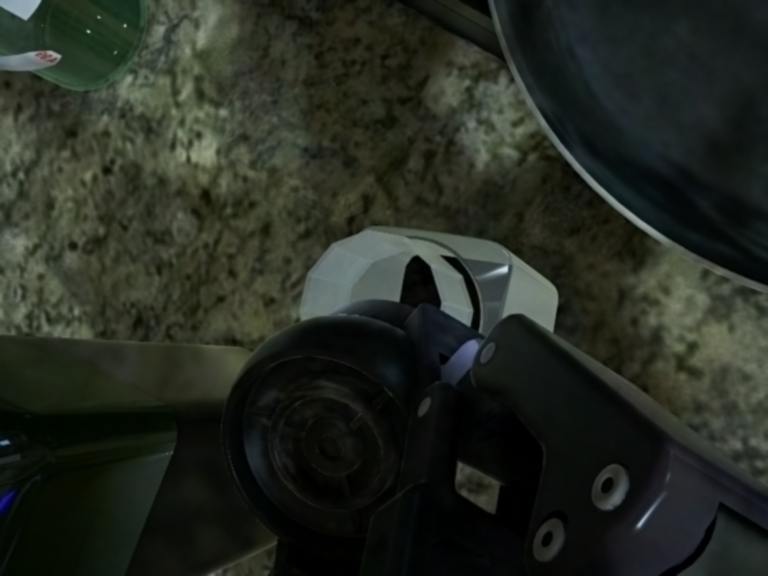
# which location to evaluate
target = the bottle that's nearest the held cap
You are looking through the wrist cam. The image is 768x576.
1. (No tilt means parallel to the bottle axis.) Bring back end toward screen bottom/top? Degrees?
Toward screen top, 20°
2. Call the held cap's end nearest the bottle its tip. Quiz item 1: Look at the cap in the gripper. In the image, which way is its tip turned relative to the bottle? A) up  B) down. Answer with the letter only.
A
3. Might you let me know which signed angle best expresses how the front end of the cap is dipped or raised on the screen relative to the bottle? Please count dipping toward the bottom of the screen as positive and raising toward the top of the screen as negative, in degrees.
-20°
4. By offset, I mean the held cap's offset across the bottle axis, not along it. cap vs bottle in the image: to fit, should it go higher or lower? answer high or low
high
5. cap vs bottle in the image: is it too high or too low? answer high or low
low
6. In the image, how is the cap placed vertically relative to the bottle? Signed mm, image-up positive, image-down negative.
-21.0 mm
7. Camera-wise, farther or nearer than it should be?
Nearer
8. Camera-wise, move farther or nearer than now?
Farther
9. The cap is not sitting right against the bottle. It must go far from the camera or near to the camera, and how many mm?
Far from the camera, by 9.0 mm.
